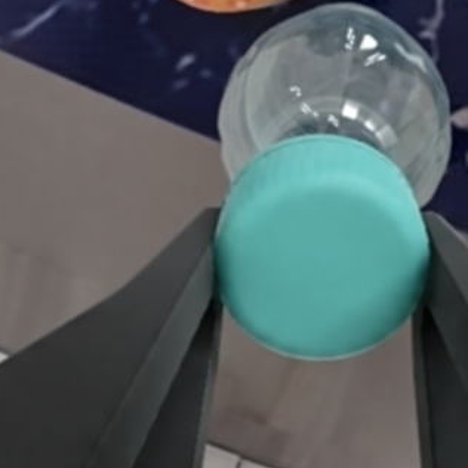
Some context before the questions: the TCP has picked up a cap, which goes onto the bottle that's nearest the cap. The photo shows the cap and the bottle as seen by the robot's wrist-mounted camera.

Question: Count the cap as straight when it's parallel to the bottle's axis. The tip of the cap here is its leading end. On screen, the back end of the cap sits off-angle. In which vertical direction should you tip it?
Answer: Up
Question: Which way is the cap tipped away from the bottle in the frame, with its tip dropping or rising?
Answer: rising
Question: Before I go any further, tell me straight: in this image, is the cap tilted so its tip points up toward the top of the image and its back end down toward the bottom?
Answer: Yes
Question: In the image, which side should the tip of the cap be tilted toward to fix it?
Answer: Right
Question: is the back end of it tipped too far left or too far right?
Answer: right
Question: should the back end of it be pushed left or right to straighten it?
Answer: left
